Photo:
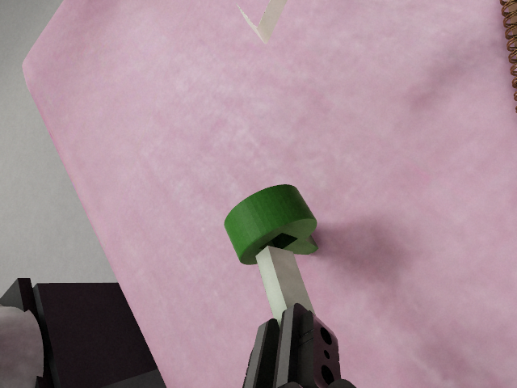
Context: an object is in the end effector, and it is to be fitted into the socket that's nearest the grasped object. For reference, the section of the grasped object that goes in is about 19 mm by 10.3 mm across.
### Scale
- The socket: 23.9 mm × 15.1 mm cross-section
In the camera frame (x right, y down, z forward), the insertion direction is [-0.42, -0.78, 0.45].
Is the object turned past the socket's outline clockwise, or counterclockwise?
counterclockwise

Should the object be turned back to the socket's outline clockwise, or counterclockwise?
clockwise

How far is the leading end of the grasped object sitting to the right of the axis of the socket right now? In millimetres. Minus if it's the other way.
-5.0

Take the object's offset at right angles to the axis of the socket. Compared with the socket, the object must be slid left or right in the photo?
Right

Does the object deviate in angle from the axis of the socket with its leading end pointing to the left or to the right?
right

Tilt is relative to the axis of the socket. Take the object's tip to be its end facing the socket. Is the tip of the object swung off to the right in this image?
Yes.

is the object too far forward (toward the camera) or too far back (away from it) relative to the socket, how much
too far forward, 4.2 mm

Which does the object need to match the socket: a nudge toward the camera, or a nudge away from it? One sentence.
It needs a nudge away from the camera.

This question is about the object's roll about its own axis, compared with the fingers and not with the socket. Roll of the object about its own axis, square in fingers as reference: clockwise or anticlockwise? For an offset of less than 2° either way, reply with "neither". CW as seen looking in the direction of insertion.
anticlockwise

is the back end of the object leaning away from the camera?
no

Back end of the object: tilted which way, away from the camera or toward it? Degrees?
Toward the camera, 12°

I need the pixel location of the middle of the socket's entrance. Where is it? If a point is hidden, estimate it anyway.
(279, 243)

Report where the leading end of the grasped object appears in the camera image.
(274, 253)

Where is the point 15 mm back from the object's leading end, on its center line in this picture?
(283, 279)

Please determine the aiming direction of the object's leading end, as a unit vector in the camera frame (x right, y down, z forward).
[-0.28, -0.72, 0.63]

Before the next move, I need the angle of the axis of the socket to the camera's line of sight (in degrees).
73

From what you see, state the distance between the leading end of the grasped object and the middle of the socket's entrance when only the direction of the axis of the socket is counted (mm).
5.2

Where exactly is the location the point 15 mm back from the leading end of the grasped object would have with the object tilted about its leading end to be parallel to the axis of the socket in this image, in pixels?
(287, 280)

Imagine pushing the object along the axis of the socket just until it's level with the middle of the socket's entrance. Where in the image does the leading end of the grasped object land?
(270, 245)
